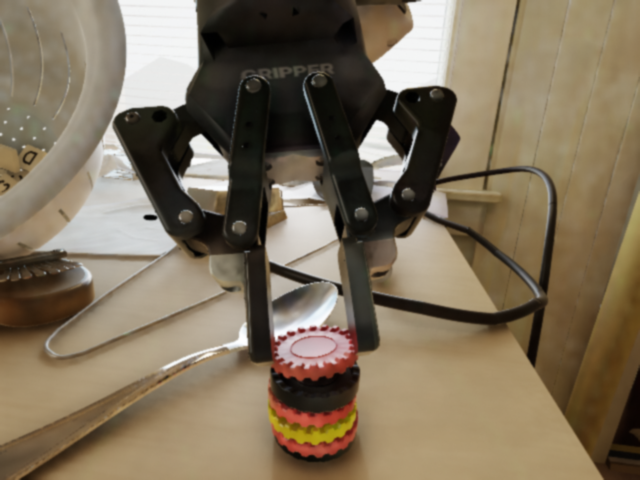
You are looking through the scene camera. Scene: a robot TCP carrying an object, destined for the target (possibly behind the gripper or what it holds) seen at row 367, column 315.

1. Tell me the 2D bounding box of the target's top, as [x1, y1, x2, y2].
[270, 342, 360, 398]
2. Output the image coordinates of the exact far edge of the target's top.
[316, 342]
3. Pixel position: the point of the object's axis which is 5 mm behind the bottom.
[313, 343]
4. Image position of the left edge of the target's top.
[270, 364]
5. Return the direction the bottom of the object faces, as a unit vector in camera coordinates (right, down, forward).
[0.08, 0.98, 0.20]
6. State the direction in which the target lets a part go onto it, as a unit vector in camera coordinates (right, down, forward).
[-0.05, 0.95, 0.31]
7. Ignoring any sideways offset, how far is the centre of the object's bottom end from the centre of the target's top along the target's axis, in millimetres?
3 mm
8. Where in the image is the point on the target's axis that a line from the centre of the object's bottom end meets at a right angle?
[315, 360]
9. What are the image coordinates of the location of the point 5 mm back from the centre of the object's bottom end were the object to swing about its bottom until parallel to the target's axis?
[315, 344]
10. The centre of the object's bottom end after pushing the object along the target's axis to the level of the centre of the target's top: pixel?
[314, 362]
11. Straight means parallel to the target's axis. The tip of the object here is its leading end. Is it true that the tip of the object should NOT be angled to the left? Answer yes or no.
no
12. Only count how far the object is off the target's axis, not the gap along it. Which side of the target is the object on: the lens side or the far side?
the far side
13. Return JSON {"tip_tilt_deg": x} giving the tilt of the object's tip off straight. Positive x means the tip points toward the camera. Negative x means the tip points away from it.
{"tip_tilt_deg": 6}
